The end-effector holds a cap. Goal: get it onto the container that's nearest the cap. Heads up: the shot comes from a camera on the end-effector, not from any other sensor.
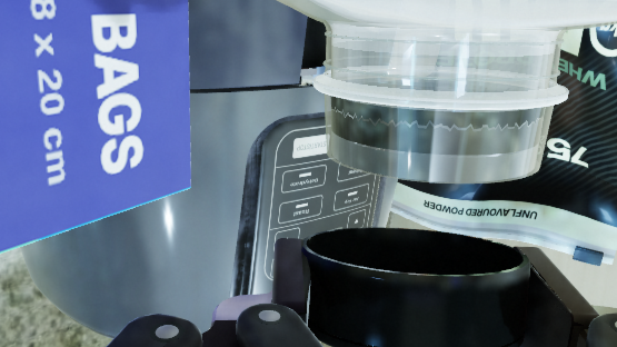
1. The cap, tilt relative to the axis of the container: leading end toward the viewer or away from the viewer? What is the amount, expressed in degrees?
9.1° away
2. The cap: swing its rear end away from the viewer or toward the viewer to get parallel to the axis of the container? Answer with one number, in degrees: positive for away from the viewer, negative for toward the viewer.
9.1
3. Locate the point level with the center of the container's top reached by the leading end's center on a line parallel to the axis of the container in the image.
[418, 155]
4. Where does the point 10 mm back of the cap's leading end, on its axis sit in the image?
[409, 287]
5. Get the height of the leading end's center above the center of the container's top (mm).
23
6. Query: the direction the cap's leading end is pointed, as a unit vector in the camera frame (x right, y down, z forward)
[0.04, -0.99, -0.12]
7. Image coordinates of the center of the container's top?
[430, 155]
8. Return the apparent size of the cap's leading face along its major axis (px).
231
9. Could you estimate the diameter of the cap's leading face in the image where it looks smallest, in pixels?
47
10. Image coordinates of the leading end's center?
[411, 247]
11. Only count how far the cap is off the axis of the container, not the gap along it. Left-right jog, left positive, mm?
-3 mm
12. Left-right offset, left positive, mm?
3 mm
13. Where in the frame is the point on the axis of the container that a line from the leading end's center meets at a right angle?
[422, 248]
